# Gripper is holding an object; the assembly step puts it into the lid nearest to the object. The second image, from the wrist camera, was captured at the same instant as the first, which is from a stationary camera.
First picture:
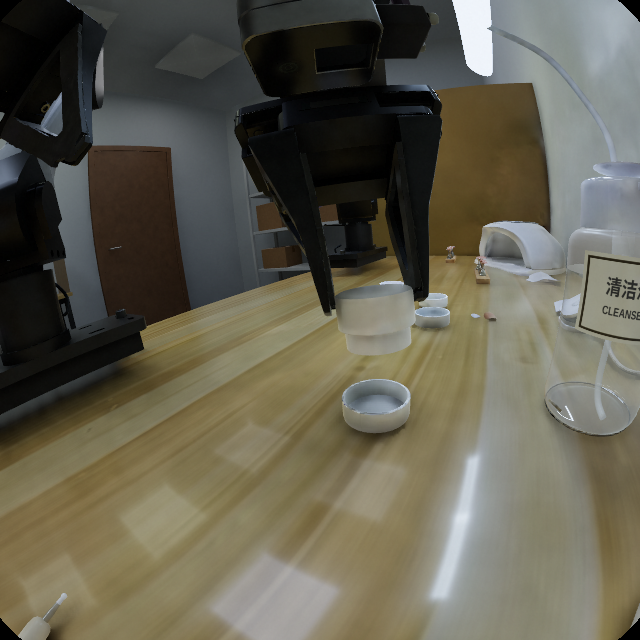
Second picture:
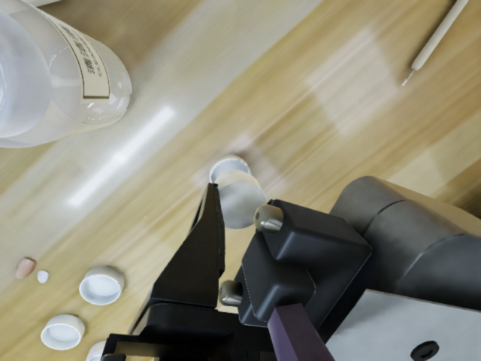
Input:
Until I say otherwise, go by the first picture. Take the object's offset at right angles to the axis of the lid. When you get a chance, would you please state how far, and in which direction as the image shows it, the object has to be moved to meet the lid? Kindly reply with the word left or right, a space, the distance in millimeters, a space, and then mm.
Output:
left 2.1 mm

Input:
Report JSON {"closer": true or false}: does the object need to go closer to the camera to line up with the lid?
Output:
{"closer": false}

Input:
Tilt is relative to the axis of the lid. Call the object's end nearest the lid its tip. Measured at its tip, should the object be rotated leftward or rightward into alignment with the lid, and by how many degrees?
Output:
Leftward, 3°

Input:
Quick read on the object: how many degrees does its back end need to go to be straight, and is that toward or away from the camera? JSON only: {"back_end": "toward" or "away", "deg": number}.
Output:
{"back_end": "toward", "deg": 3}

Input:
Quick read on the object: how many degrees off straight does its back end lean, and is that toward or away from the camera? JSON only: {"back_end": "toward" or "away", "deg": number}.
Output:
{"back_end": "away", "deg": 3}
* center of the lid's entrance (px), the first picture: (376, 395)
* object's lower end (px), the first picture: (379, 343)
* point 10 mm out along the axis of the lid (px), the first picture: (375, 377)
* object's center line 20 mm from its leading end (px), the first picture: (374, 299)
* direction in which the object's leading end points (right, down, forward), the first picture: [0.15, 0.96, 0.22]
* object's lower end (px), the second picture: (233, 189)
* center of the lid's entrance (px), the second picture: (230, 178)
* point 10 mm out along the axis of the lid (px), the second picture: (232, 183)
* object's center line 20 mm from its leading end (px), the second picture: (238, 203)
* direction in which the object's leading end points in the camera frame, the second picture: [-0.17, -0.42, 0.89]
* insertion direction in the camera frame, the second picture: [-0.14, -0.35, 0.93]
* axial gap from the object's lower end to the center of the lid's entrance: 27.6 mm
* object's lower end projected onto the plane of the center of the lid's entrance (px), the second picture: (229, 175)
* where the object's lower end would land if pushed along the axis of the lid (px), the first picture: (380, 396)

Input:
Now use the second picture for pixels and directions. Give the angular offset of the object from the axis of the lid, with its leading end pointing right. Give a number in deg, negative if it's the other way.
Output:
0

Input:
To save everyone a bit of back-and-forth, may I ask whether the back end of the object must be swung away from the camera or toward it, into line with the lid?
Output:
Toward

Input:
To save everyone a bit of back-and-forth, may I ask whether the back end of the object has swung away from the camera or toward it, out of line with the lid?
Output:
Away

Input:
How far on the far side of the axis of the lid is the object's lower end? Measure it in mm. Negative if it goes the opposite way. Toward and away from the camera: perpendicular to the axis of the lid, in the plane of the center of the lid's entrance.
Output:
-2.7

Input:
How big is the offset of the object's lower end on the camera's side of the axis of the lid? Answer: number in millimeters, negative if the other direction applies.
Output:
2.7
